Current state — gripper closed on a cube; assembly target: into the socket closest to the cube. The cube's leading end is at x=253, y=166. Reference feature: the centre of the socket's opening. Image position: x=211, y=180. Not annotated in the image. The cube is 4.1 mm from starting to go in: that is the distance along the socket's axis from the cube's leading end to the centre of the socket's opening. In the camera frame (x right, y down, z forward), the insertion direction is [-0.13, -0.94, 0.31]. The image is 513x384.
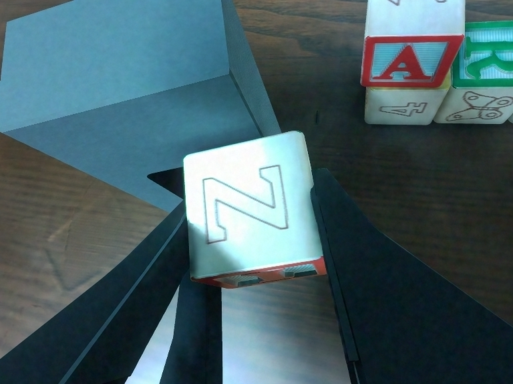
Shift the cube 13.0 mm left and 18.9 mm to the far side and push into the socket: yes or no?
No. Tilt the cube's back end 3 degrees to the far side, pivoting on its leading end. Then make that move, and guide it straight in.
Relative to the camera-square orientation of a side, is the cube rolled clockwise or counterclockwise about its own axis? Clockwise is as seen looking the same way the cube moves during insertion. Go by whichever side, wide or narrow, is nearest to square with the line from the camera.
Counterclockwise
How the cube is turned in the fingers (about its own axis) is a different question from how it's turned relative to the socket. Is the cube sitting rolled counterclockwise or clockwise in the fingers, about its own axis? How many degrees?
0 degrees
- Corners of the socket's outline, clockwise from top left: x=143, y=175, x=245, y=153, x=267, y=185, x=186, y=201
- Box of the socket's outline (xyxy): [143, 153, 267, 201]
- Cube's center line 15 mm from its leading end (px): x=260, y=218
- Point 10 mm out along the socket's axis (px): x=214, y=210
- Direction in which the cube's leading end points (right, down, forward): [-0.12, -0.93, 0.35]
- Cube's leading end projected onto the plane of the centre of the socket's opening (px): x=251, y=152
